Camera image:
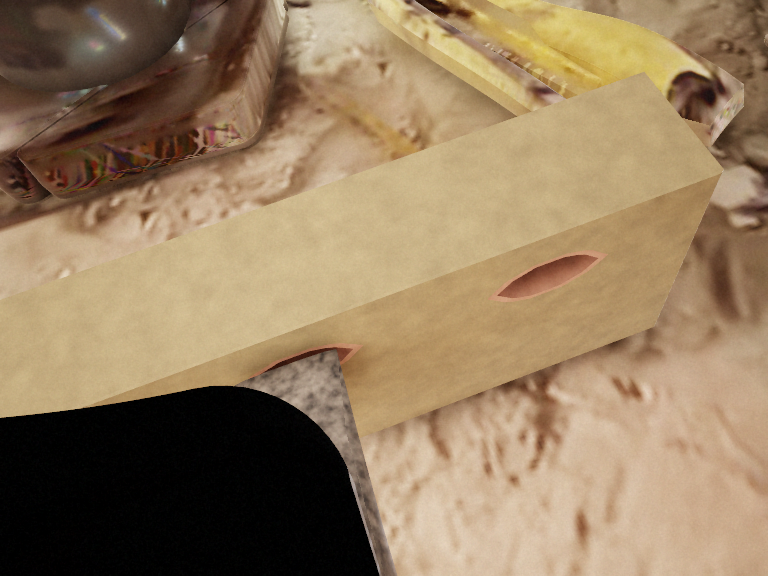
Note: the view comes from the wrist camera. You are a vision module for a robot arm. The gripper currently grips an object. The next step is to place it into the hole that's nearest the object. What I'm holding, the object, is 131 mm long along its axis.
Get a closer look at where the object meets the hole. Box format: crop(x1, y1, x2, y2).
crop(120, 180, 420, 480)
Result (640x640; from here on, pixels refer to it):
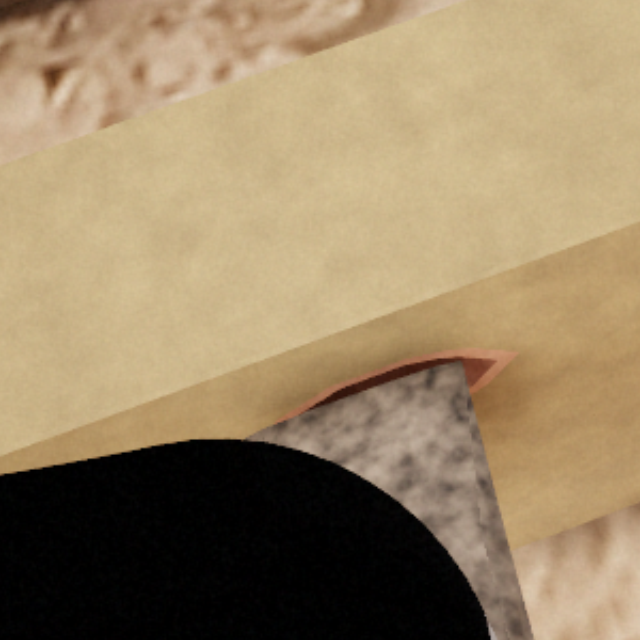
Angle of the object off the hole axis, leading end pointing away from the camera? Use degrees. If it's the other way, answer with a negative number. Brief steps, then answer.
Leading end at (352, 399)
10 mm back along its center line: (375, 483)
If it were straight, that would be at (377, 484)
The difference has a component of 1.4 px towards the camera
At about 4.15 px/mm, that's 1.4 / 4.15 = 0.3 mm
Its tail end leans asin(0.3 / 10) = 2° that way, so its leading end points away from the camera
Answer: 2
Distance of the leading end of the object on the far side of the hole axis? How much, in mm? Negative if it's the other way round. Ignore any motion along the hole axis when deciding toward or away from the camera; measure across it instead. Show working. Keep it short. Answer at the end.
Leading end at (352, 399), hole at (385, 401)
Gap along the axis ≈ 1.8 mm
Pushed straight in, it lands at (347, 384)
Its miss has a component of 27.3 px towards the camera
Scale that way ≈ 4.38 px/mm
Offset = 27.3 / 4.38 = 6.2 mm
Answer: -6.2
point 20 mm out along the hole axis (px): (436, 569)
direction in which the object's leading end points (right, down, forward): [-0.31, -0.78, 0.55]
